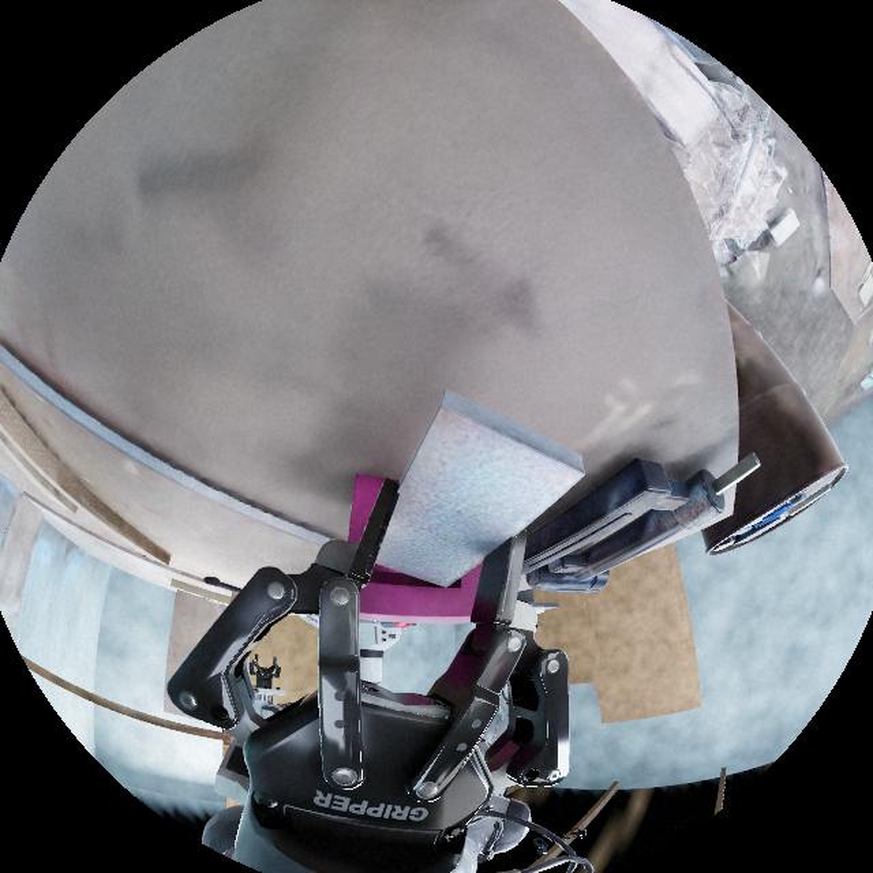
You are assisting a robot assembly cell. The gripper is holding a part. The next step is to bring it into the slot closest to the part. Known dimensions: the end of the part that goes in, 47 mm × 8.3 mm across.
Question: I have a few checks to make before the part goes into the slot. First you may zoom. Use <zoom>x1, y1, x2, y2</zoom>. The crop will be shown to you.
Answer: <zoom>320, 340, 620, 640</zoom>
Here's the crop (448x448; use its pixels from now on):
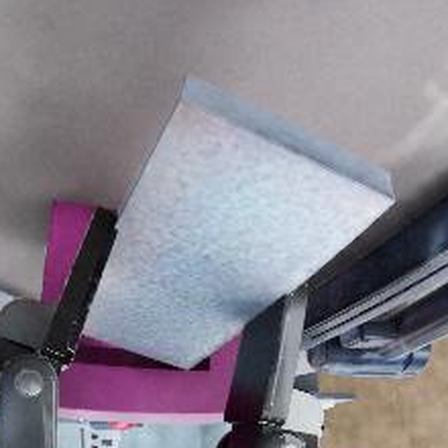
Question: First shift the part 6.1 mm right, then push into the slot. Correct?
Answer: No. Swing the part's back end 4.8° left and 6.0° down in the image, pivoting on its leading end. Twist it 14.2° counterclockwise, as seen from its back end. Then make that move, and slide it straight in.
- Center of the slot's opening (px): (142, 350)
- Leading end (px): (129, 340)
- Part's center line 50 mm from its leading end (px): (183, 280)
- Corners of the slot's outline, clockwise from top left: (71, 325), (209, 336), (210, 370), (69, 362)
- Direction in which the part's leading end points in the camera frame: [-0.36, 0.64, 0.67]
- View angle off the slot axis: 18.1°
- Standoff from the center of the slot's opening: 6.9 mm
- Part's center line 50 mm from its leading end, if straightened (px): (169, 297)
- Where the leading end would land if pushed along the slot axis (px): (125, 344)
